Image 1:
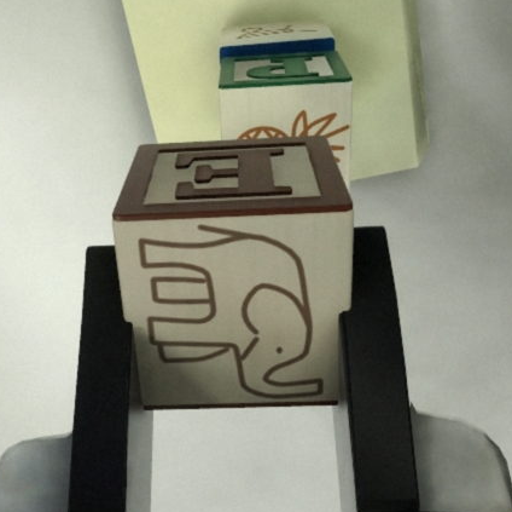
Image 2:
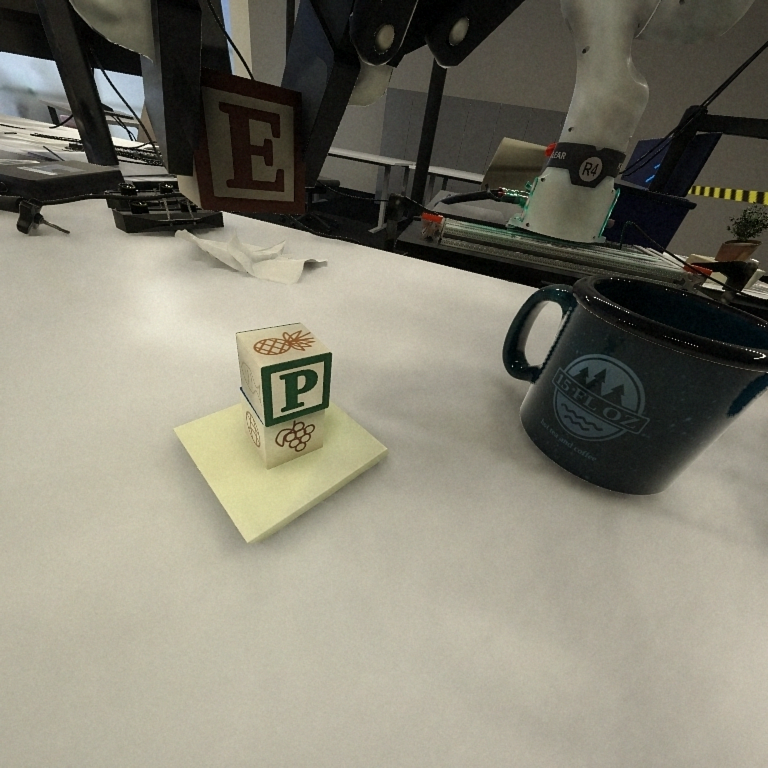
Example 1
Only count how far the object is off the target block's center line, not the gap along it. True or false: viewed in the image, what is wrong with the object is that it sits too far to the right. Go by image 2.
False
